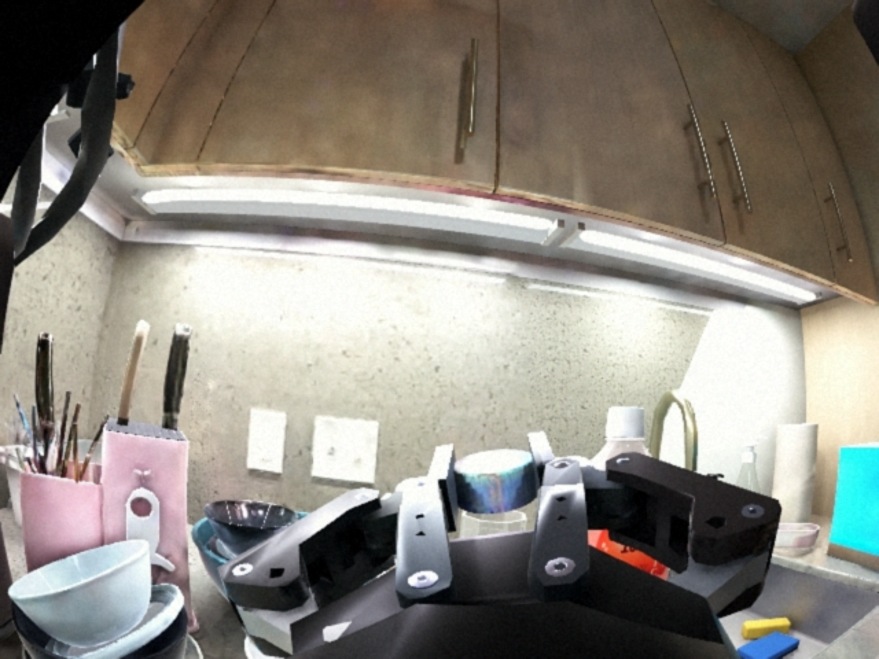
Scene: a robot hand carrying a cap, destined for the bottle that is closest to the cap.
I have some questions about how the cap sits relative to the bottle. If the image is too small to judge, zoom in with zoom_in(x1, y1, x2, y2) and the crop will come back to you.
zoom_in(420, 420, 560, 560)
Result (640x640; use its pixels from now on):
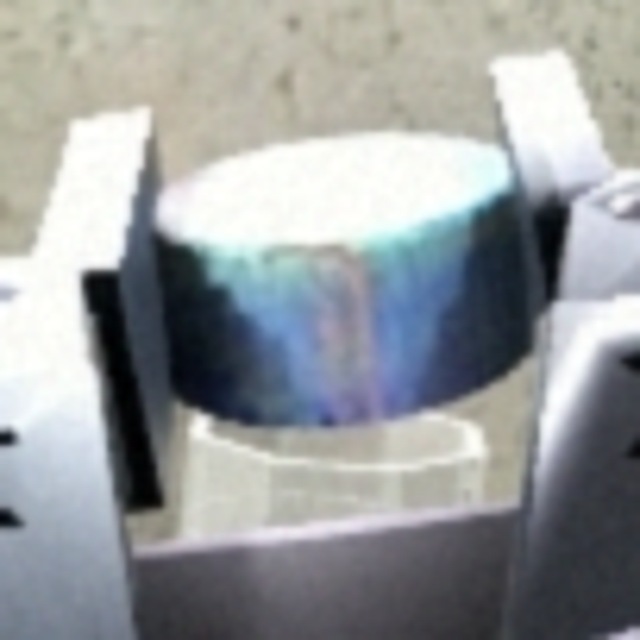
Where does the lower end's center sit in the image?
(349, 352)
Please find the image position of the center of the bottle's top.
(338, 431)
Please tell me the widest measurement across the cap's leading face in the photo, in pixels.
380 px
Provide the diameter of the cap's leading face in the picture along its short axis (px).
139 px
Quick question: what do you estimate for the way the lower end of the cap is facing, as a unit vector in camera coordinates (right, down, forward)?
[0.14, 0.99, -0.04]
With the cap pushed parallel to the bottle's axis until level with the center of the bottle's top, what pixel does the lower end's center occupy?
(341, 440)
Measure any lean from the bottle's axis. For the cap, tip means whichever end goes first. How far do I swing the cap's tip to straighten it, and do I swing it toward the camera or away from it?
11°, toward the camera
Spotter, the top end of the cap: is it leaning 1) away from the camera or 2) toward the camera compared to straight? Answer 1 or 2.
2
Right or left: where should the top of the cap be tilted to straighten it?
right
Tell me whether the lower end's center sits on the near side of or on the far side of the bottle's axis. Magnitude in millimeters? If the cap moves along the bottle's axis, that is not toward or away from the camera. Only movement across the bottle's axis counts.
Hard to tell from this view: somewhere between 13.0 mm to the near side and 2.0 mm to the near side. A closer look or another angle would help.
